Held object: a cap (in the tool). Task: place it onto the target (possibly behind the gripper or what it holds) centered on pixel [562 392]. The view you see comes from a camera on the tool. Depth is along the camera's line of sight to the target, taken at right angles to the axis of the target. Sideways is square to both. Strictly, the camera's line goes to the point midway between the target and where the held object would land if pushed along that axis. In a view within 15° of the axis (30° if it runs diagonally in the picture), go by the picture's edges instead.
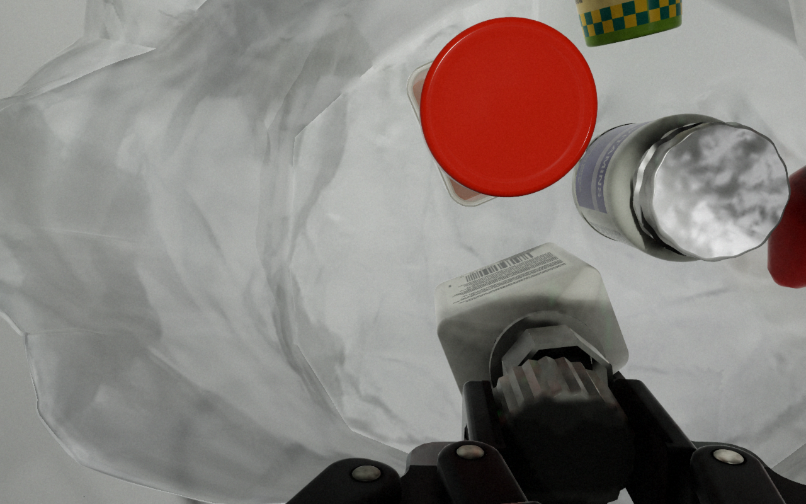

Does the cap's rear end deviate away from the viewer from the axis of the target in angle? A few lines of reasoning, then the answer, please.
If it were straight, the cap would be seen about 24° from end-on
It's seen about 28° from end-on
Its rear end leans 28 - 24 = 4° away from the viewer, so its leading end points toward the viewer
Final answer: Yes
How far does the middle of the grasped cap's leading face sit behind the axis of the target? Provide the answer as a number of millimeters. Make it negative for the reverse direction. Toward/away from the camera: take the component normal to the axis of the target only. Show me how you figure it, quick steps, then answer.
Leading end at (548, 418), target at (562, 392)
Gap along the axis ≈ 2.0 mm
Pushed straight on, it lands at (547, 415)
Its miss has a component of 13.9 px away from the viewer
Scale that way ≈ 3.85 px/mm
Offset = 13.9 / 3.85 = 3.6 mm
Final answer: 3.6
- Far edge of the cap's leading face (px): (577, 472)
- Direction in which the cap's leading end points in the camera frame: [0.02, -0.21, 0.98]
